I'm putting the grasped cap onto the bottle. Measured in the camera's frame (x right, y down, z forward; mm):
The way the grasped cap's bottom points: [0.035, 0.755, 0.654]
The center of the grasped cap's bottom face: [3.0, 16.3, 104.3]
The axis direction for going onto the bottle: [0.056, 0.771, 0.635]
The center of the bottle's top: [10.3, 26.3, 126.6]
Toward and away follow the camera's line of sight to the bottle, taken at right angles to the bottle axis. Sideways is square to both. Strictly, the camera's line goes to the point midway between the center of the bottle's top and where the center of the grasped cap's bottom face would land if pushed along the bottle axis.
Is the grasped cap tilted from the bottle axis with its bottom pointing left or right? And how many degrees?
1° left
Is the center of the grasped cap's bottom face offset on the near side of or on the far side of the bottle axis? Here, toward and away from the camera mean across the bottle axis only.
near side
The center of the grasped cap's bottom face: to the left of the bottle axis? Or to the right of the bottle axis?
left
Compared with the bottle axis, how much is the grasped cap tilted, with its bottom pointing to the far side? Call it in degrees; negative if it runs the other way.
1
